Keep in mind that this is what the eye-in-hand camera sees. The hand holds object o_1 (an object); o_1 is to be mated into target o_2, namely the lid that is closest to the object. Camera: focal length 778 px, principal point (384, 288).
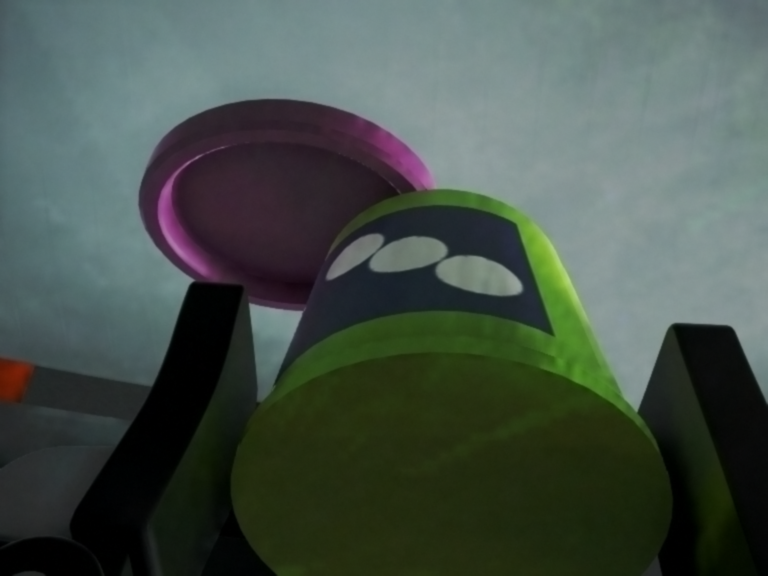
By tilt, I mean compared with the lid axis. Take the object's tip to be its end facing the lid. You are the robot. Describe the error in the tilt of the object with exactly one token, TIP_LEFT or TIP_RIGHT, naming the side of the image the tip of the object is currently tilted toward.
TIP_RIGHT

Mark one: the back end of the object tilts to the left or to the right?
left

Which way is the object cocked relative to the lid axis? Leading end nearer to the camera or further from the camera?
further

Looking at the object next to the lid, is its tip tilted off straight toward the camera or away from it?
Its tip is tilted off away from the camera.

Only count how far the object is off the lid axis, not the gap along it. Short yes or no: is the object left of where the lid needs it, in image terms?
No

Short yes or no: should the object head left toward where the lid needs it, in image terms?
Yes
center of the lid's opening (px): (289, 234)
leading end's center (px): (441, 286)
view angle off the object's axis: 32.9°
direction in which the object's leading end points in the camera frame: [0.09, -0.54, 0.83]
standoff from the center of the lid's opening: 8.8 mm
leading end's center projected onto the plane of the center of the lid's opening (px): (443, 243)
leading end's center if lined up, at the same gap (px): (280, 276)
